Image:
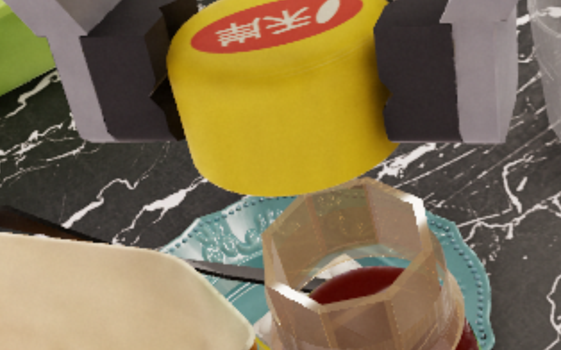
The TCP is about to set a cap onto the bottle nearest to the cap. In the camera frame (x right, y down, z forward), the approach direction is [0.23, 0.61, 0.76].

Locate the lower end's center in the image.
(299, 132)

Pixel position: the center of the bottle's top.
(344, 241)

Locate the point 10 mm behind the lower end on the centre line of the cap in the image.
(286, 70)

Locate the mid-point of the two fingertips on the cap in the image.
(297, 130)

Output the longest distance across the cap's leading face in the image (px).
220

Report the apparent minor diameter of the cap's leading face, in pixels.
115

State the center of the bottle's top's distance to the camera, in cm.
14.8 cm

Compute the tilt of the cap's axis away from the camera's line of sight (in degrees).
59

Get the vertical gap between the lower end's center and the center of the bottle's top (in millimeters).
11.7

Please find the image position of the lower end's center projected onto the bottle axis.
(328, 184)

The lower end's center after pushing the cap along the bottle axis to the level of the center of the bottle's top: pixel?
(316, 189)

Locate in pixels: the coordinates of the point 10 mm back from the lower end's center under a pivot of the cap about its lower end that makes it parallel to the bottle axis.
(283, 78)

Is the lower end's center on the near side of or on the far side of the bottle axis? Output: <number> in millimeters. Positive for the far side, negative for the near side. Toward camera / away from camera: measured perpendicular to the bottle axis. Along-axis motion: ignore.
+11.8

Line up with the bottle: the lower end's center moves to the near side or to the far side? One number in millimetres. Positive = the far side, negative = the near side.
-11.8

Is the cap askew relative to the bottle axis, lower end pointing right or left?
left

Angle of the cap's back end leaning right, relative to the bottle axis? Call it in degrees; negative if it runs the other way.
+4

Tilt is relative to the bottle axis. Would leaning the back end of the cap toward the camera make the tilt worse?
No

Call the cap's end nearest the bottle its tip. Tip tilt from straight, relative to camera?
10° toward the camera.
